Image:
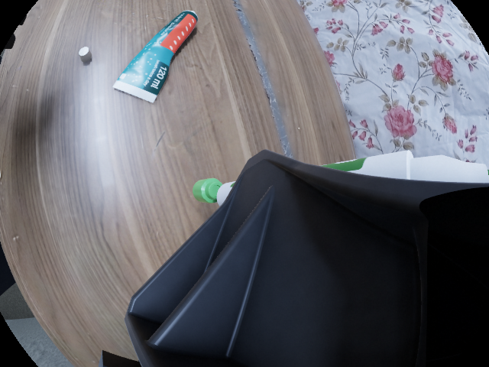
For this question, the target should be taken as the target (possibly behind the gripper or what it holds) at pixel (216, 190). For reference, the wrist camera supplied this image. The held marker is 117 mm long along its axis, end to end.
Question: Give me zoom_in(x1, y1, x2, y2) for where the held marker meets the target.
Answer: zoom_in(180, 140, 280, 240)
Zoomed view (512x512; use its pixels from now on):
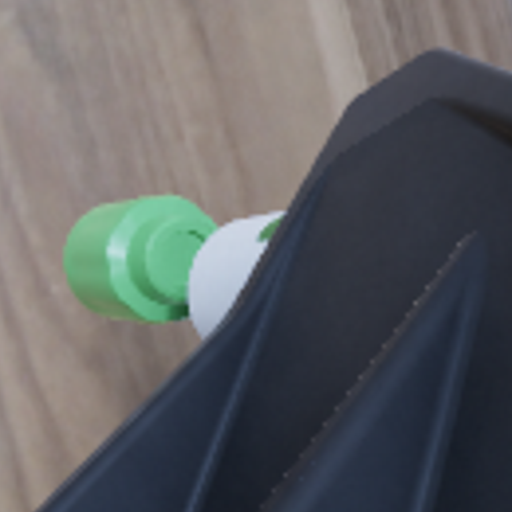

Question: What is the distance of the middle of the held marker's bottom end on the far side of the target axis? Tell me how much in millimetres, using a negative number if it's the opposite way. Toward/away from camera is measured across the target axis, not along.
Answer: 3.9

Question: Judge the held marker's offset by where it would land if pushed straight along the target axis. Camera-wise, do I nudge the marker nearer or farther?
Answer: nearer
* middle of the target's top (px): (186, 258)
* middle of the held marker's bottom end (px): (255, 293)
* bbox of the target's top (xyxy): [146, 215, 226, 301]
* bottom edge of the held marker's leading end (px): (256, 368)
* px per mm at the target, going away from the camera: 7.6
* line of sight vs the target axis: 22 degrees
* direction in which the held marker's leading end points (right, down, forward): [-0.51, 0.07, 0.85]
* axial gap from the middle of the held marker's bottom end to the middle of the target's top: 11.3 mm
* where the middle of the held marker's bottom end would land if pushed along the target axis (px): (215, 291)
